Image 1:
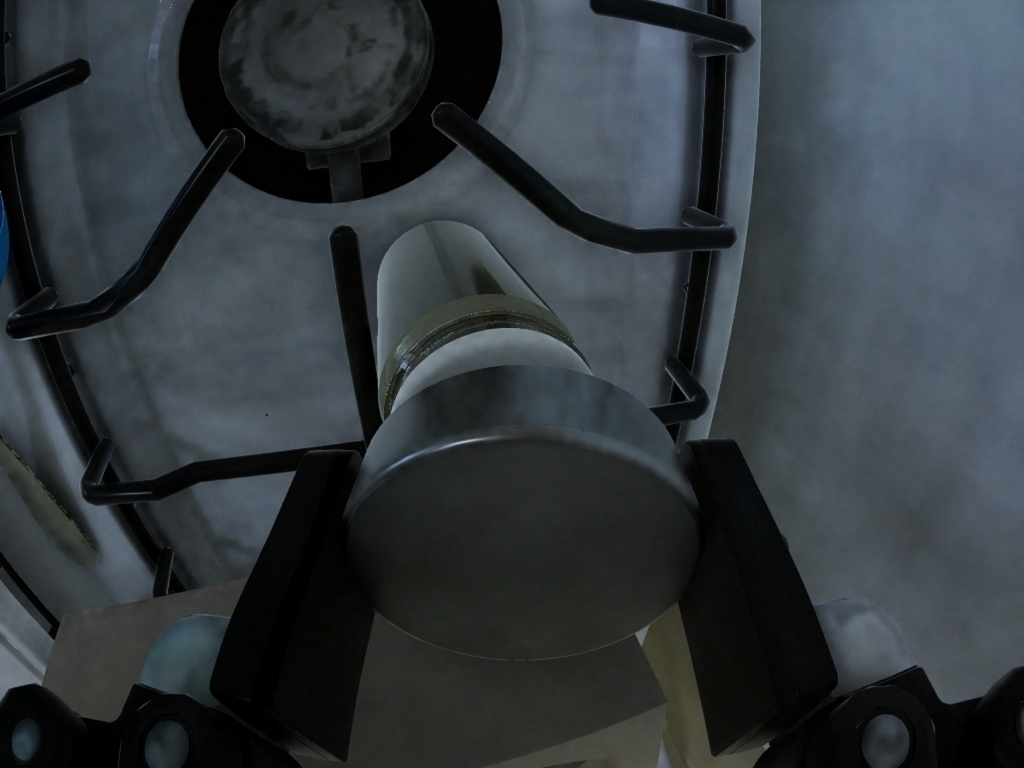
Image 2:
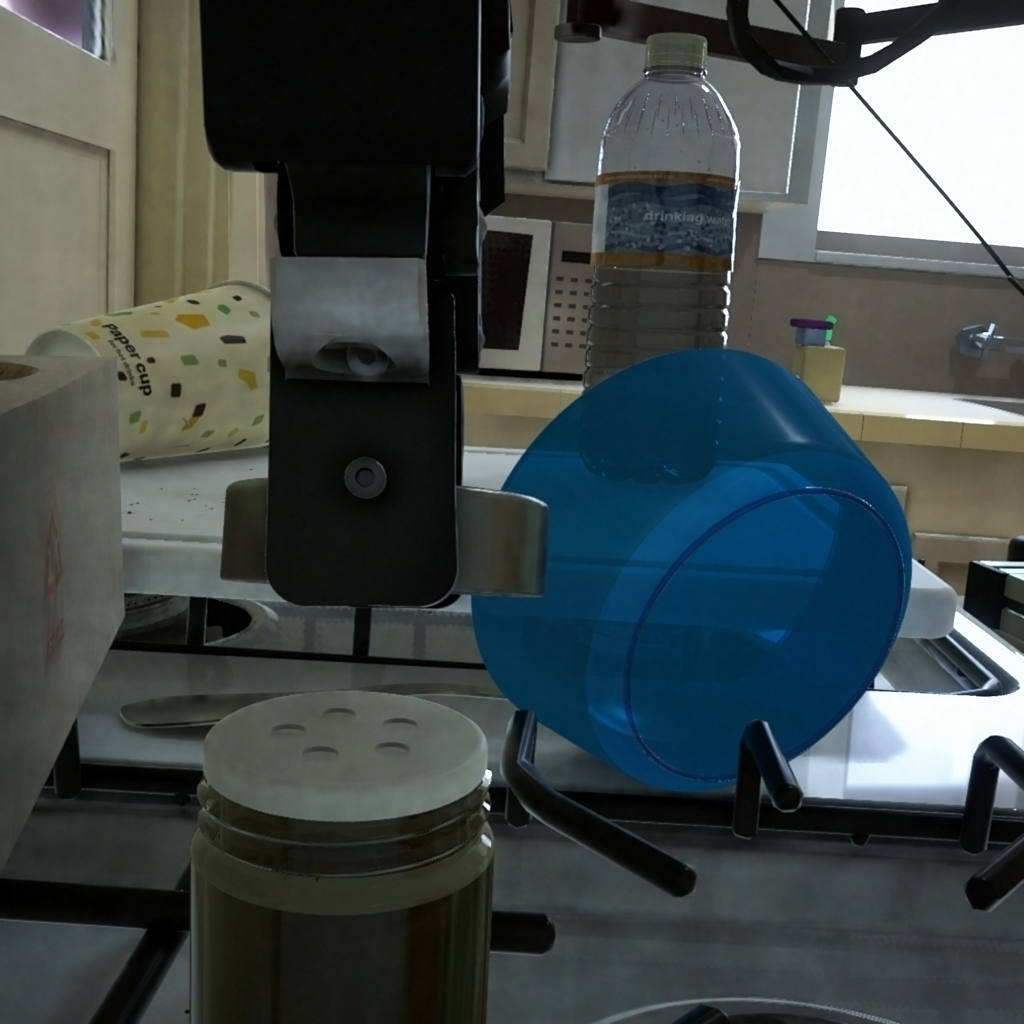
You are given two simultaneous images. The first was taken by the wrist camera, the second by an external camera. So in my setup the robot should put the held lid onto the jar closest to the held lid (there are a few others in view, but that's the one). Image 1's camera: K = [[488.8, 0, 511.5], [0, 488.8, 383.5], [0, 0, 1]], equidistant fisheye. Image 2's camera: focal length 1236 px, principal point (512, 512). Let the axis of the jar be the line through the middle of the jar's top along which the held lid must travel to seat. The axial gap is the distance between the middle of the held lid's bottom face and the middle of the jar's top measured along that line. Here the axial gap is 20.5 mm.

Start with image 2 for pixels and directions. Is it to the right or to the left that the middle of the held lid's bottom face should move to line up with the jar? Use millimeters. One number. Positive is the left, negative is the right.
4.5
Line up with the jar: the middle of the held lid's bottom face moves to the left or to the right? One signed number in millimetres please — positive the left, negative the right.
4.5
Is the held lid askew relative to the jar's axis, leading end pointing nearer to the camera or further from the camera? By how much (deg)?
15° nearer
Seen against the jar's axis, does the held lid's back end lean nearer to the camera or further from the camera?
Further
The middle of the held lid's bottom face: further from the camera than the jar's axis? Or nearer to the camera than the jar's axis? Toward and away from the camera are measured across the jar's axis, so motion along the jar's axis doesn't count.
Further
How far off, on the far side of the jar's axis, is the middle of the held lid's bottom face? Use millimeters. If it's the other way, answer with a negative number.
1.5
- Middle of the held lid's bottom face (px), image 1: (521, 504)
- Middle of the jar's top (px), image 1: (502, 440)
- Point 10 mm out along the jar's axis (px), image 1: (517, 476)
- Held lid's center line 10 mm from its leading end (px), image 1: (522, 561)
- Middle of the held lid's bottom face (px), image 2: (384, 589)
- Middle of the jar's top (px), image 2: (347, 733)
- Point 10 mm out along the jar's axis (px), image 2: (349, 664)
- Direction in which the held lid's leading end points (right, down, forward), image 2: [-0.05, 1.00, -0.08]
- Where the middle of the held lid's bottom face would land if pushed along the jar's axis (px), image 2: (379, 729)
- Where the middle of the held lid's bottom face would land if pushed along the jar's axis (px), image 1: (490, 422)
